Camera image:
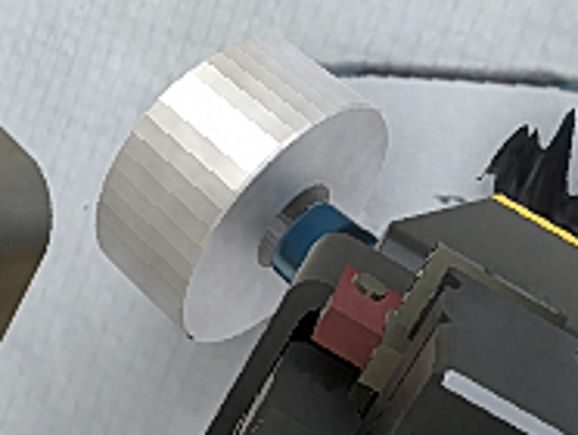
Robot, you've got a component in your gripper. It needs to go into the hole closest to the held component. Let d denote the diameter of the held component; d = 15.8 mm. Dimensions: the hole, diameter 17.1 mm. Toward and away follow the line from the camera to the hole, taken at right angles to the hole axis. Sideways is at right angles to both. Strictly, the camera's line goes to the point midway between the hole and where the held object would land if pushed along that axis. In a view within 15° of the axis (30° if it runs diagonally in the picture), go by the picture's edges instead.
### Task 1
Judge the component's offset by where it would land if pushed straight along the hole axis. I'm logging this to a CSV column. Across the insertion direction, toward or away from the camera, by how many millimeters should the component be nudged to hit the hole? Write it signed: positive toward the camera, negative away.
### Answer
3.4
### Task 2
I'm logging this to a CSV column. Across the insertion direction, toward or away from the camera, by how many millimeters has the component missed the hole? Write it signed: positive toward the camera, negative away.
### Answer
-3.4
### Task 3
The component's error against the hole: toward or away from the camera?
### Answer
Away
